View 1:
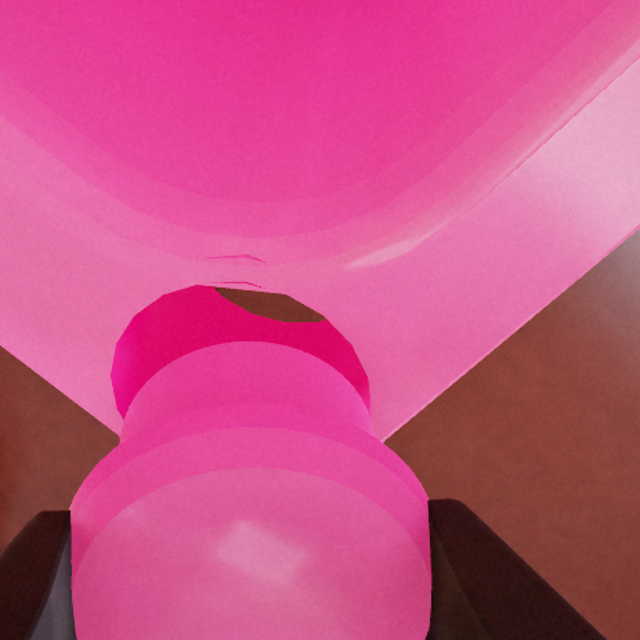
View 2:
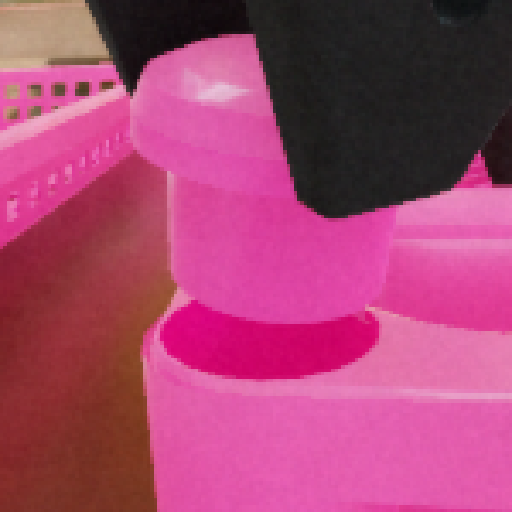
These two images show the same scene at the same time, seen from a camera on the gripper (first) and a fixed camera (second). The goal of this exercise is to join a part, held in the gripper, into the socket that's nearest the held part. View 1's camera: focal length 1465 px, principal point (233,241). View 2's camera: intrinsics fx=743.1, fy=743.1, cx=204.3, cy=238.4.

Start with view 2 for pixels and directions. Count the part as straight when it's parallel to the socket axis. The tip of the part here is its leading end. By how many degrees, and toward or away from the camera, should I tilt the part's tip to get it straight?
9 degrees, toward the camera.
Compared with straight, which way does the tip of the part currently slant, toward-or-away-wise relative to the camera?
Away from the camera
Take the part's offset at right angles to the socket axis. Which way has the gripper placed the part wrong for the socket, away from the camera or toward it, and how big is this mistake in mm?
Toward the camera, 1.8 mm.
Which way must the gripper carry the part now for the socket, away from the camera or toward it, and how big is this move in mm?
Away from the camera, 1.8 mm.
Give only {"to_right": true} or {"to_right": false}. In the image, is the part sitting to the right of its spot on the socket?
{"to_right": true}
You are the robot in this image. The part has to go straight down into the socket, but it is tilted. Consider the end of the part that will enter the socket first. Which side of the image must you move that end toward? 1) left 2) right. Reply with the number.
2
